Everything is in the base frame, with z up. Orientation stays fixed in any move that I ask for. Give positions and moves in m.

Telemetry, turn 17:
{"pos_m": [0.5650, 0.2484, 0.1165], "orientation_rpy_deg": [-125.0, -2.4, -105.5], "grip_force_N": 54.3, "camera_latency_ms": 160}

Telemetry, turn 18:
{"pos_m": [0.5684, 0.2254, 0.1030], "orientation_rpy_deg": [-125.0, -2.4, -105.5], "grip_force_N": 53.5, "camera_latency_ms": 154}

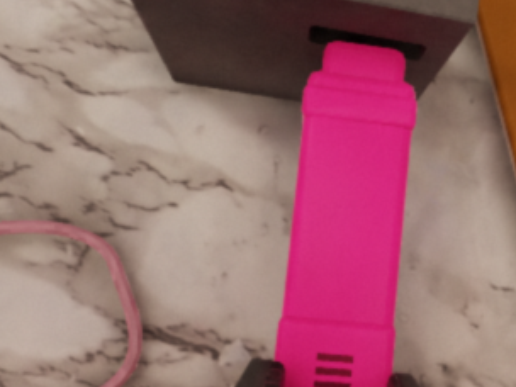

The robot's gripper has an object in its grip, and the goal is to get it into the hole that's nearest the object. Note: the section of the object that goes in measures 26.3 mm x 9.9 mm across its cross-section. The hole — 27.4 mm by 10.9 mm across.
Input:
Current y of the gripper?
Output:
0.2254
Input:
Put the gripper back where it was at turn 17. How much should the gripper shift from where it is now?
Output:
[-0.0034, 0.0230, 0.0135]
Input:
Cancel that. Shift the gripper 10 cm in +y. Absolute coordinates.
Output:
[0.5684, 0.3254, 0.1030]
